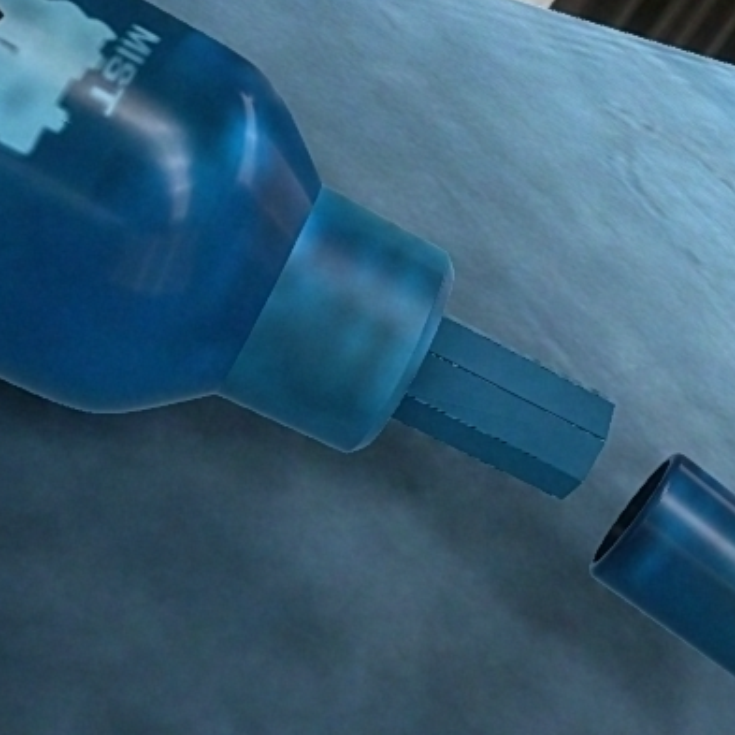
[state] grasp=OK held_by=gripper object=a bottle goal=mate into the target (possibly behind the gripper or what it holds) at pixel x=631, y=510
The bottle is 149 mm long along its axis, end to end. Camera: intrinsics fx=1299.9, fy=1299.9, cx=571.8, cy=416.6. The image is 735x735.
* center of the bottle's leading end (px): (583, 446)
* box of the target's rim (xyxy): [593, 459, 670, 562]
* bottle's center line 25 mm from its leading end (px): (391, 350)
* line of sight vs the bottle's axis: 72.9 degrees
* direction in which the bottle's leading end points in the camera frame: [0.86, 0.43, 0.28]
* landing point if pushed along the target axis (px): (646, 493)

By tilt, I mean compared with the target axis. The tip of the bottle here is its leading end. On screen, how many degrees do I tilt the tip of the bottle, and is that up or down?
9.7°, down

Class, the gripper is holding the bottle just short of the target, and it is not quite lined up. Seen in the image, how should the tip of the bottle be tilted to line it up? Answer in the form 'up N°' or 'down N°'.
down 9.7°

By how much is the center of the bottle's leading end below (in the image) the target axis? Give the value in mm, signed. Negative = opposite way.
-2.7

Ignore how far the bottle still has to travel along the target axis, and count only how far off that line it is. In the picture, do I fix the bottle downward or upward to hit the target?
Fix it downward in the picture.

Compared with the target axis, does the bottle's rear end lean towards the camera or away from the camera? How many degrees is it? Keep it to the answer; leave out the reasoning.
14.4 degrees towards

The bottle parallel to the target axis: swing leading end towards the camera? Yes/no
yes
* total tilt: 17.3 degrees
